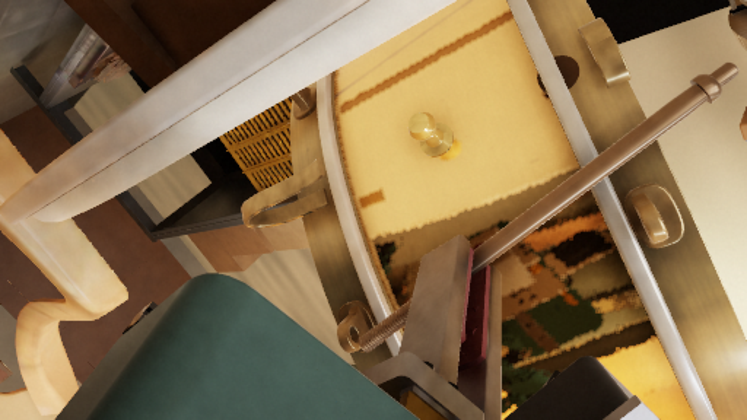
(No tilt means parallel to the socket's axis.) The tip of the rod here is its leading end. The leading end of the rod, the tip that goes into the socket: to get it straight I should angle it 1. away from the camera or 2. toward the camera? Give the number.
2

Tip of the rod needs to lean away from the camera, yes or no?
No

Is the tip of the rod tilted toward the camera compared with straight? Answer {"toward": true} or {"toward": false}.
{"toward": false}

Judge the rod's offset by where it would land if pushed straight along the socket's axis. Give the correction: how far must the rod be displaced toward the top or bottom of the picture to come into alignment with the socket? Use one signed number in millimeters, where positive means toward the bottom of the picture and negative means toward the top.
-5 mm

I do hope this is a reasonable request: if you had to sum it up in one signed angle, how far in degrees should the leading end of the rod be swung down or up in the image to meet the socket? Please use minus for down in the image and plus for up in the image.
+15°

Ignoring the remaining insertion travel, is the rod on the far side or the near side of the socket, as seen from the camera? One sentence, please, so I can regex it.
It is on the near side.
